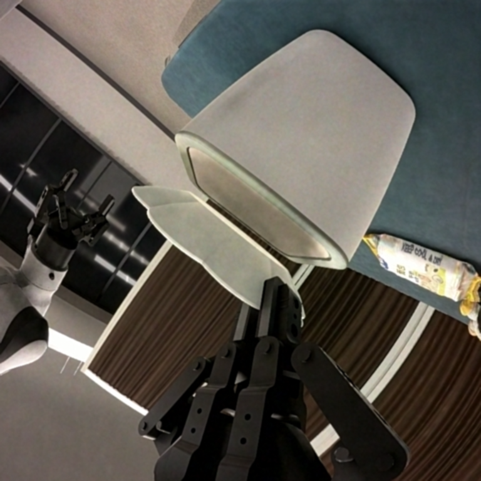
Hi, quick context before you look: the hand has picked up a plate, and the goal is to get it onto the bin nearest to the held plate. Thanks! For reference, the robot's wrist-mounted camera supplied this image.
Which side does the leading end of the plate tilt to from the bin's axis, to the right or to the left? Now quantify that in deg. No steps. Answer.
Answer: 1.1° right
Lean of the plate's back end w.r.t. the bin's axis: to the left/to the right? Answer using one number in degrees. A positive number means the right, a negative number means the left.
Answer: -1.1
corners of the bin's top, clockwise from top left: (166, 119), (362, 273), (290, 262), (190, 184)
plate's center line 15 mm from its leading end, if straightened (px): (227, 245)
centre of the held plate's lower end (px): (238, 230)
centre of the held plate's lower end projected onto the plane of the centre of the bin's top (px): (249, 215)
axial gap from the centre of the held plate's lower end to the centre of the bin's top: 15.0 mm
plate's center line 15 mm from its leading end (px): (226, 244)
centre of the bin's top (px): (250, 214)
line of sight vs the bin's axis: 78.4°
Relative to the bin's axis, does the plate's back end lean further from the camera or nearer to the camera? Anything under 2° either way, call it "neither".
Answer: further
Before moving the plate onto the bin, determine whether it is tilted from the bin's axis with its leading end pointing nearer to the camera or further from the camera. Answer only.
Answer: nearer
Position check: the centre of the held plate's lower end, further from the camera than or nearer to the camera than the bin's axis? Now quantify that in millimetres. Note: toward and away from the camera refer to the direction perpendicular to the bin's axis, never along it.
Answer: Unclear from this view: somewhere between 4.0 mm nearer and 13.0 mm further. A closer look or another angle would help.
